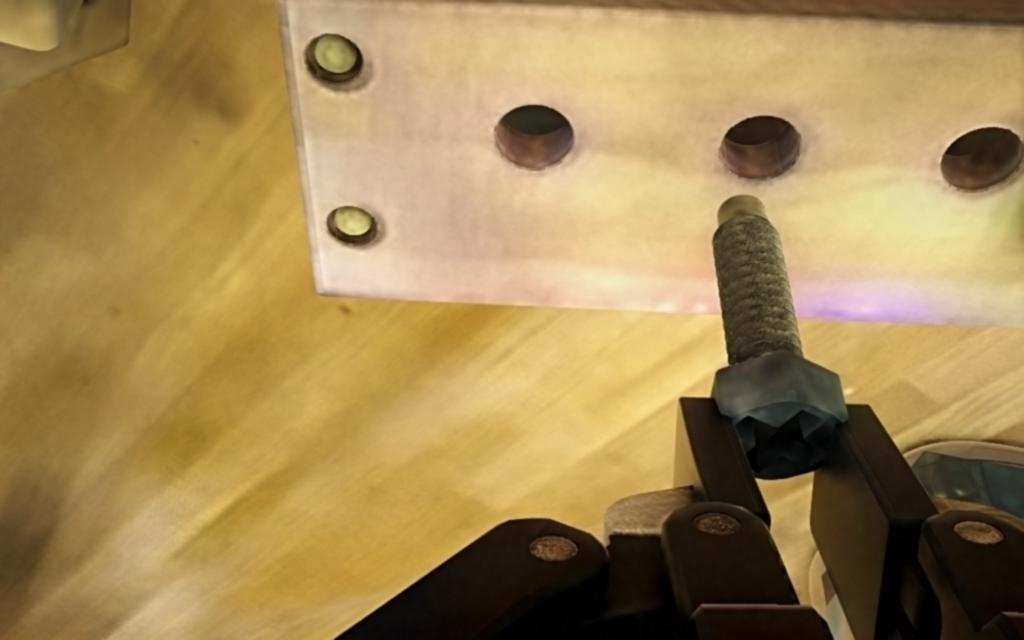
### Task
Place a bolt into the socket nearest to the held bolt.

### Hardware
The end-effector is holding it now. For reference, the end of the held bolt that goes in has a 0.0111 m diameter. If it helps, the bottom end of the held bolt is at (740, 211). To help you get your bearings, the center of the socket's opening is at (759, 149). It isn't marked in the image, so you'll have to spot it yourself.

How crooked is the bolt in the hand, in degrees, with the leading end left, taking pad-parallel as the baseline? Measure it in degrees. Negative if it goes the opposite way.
0
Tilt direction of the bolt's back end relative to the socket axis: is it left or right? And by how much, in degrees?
0°
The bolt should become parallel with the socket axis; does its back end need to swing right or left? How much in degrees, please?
0°
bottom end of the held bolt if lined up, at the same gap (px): (768, 194)
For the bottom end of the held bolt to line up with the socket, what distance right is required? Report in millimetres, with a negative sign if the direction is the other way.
5.0
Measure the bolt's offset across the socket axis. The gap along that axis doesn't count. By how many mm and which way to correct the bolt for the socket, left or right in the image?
5.0 mm right
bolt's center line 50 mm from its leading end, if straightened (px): (775, 436)
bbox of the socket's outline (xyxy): [720, 116, 800, 179]
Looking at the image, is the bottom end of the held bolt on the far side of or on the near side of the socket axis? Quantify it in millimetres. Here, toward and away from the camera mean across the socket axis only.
far side, 2.5 mm
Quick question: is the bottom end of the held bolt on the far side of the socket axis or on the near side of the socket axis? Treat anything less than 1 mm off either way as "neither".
far side
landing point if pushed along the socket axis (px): (733, 165)
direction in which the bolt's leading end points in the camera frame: [0.03, -0.72, 0.69]
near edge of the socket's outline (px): (754, 117)
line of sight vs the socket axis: 38°
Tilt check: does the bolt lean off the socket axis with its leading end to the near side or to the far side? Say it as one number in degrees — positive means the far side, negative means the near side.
-1
